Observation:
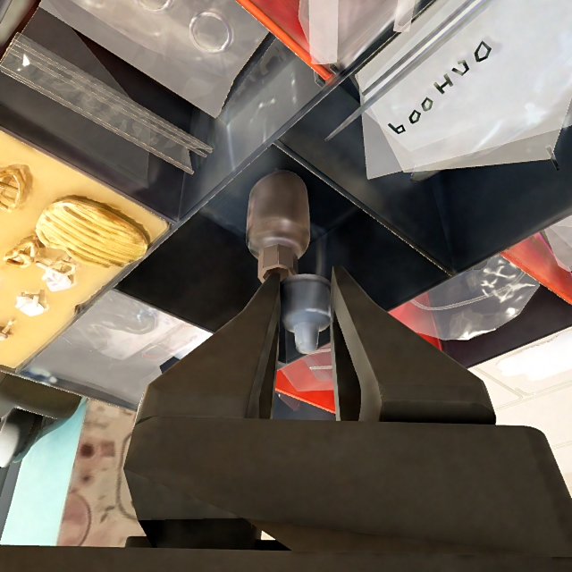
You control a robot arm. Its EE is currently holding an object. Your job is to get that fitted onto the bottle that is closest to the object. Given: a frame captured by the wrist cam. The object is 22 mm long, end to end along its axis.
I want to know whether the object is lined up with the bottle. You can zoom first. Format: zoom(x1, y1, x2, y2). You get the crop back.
zoom(240, 240, 370, 370)
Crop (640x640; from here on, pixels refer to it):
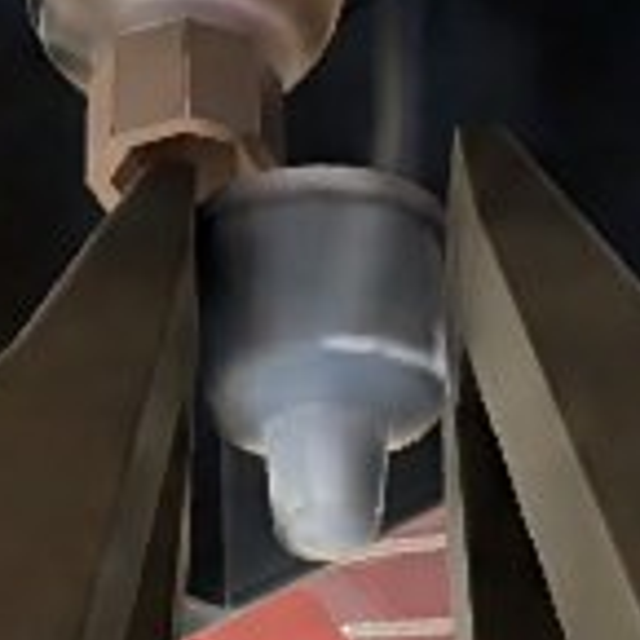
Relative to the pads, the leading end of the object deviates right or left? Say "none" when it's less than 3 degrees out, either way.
none
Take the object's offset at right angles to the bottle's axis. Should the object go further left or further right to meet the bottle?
left
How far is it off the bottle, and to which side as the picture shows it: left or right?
8.2 mm to the right
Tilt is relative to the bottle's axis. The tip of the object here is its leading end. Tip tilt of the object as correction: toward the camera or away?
As correction, the tip should be tilted 7° away from the camera.
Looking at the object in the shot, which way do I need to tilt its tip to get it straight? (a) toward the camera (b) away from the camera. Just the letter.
b
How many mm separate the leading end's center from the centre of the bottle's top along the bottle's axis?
3.2 mm
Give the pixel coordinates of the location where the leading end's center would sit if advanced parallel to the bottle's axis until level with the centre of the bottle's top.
(313, 189)
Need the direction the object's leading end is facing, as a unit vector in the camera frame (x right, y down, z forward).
[-0.01, -0.86, 0.50]
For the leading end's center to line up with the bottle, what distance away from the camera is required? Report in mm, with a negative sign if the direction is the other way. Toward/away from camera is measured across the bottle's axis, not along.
-1.4
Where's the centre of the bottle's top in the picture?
(187, 180)
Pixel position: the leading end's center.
(315, 229)
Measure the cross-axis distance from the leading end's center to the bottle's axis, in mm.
8.3
